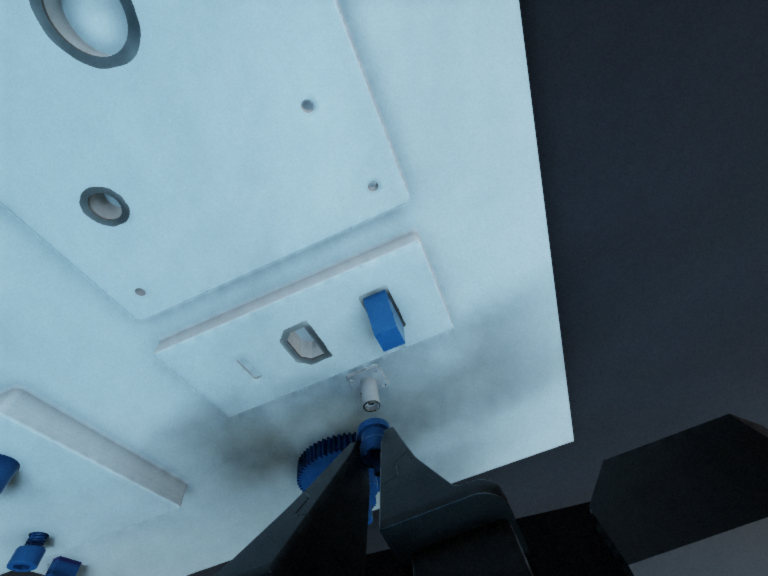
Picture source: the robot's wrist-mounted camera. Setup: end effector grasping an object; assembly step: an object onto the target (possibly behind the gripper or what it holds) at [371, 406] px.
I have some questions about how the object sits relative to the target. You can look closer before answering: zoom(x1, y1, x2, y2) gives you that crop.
zoom(320, 390, 440, 510)
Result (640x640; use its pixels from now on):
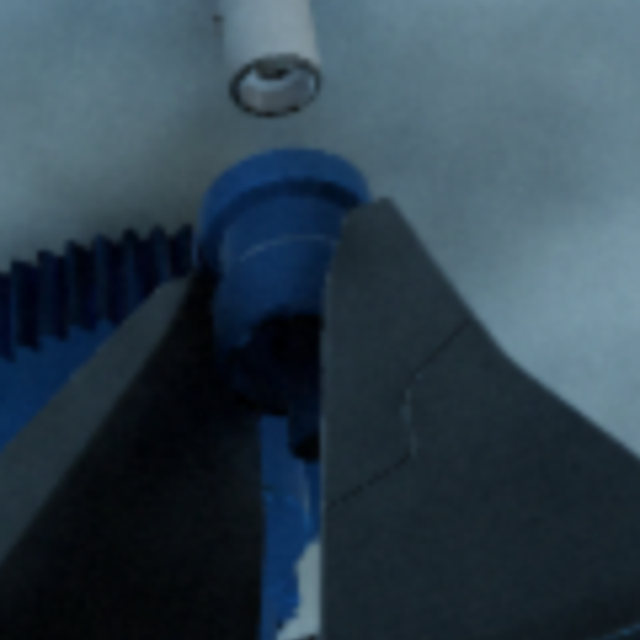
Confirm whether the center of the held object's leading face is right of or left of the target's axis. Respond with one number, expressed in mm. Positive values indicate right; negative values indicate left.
-0.6
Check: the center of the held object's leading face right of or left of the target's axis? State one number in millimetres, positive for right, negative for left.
-0.6
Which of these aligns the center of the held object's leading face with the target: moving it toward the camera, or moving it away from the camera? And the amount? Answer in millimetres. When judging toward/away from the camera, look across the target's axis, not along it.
away, 0.5 mm
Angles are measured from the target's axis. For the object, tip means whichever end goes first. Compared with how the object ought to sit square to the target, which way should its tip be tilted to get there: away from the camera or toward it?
Toward it
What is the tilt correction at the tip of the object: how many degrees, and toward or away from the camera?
7.7° toward the camera
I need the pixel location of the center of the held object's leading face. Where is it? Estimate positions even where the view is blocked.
(285, 205)
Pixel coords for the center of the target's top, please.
(276, 89)
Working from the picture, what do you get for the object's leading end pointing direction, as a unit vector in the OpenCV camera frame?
[-0.12, -0.46, 0.88]
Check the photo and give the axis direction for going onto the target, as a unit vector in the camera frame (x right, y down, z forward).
[-0.15, -0.58, 0.80]
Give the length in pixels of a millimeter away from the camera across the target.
6.9
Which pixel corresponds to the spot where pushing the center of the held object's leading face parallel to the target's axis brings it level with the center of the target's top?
(269, 87)
